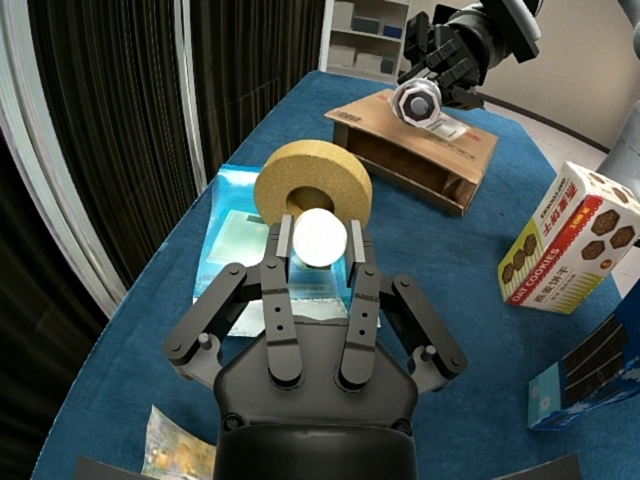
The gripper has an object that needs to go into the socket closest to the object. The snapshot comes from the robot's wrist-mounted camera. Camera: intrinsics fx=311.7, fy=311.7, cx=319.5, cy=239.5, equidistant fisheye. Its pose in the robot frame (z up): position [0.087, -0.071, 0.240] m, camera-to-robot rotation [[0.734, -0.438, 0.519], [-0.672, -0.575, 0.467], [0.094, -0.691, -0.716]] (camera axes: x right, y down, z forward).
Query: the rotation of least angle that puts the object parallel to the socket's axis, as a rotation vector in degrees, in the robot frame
[17, -24, -14]
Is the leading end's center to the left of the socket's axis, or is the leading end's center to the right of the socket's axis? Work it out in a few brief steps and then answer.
Leading end at (316, 230), socket at (309, 206)
Gap along the axis ≈ 30.8 mm
Pushed straight in, it lands at (324, 202)
Its miss has a component of 13.2 px to the right
Scale that way ≈ 1.33 px/mm
Offset = 13.2 / 1.33 = 9.9 mm
Answer: Right
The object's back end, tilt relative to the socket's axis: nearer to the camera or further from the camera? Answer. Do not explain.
Nearer
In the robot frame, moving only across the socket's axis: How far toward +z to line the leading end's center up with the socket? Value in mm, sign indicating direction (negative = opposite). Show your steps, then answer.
Move to the right ≈ -9.9 mm, along [0.59, -0.80, -0.15]
Move further from the camera ≈ 8.2 mm, along [-0.09, 0.12, -0.99]
z: -9.9 × -0.15 + 8.2 × -0.99 = -6.6 mm
Answer: -6.6
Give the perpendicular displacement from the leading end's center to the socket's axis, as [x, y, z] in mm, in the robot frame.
[-6.6, 8.9, -6.5]
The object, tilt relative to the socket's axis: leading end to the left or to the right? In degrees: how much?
9° left
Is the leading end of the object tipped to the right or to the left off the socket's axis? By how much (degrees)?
9° left
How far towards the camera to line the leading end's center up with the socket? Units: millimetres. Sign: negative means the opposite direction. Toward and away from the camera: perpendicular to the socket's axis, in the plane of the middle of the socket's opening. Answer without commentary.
-8.2
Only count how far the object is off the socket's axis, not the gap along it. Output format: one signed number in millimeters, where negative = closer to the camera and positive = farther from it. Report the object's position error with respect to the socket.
-8.2
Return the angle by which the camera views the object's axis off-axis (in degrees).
17
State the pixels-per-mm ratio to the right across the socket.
1.3
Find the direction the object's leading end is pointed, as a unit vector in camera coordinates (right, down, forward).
[-0.10, -0.30, 0.95]
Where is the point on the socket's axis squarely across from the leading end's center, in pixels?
(300, 234)
